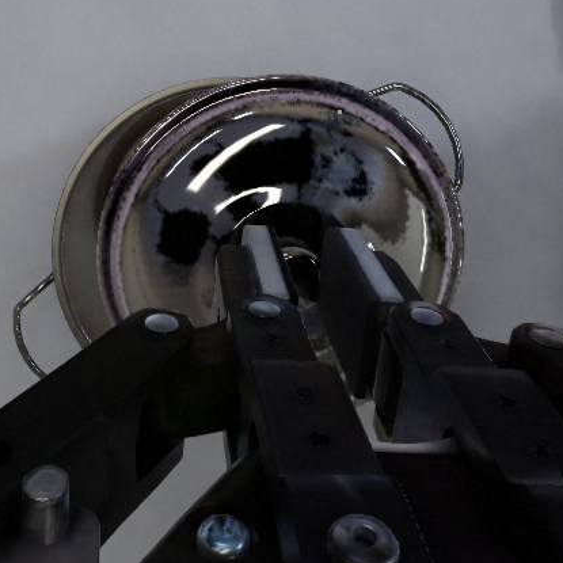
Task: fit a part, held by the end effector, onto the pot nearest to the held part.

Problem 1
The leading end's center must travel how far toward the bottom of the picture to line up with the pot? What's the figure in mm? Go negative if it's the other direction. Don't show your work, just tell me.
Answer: 1.0

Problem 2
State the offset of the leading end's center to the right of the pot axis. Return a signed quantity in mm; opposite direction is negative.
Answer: 13.0

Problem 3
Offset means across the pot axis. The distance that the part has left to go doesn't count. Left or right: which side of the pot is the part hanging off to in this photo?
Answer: right

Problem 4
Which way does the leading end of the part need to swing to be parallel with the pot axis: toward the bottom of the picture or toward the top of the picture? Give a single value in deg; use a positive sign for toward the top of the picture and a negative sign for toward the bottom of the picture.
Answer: -4

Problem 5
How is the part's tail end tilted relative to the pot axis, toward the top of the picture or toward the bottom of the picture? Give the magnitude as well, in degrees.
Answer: 4° down

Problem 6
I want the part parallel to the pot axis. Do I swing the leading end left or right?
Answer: Right

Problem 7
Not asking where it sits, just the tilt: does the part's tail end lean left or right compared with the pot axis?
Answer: Right

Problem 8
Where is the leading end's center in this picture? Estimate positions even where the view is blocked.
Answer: [279, 258]

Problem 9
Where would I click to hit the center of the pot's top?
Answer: [227, 256]

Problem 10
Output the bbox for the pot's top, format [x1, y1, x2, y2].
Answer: [52, 77, 408, 424]

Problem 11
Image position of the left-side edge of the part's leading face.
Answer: [96, 259]

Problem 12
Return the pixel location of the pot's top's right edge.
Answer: [410, 258]

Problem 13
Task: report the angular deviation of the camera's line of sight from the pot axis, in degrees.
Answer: 13

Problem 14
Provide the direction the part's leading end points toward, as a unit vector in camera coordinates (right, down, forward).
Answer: [0.01, -0.20, 0.98]

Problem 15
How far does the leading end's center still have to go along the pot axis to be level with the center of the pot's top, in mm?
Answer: Can't tell exactly from nearly end-on: about 0 to 11 mm. A look from the side would help.

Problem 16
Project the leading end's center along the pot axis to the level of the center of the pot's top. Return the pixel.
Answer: [276, 253]
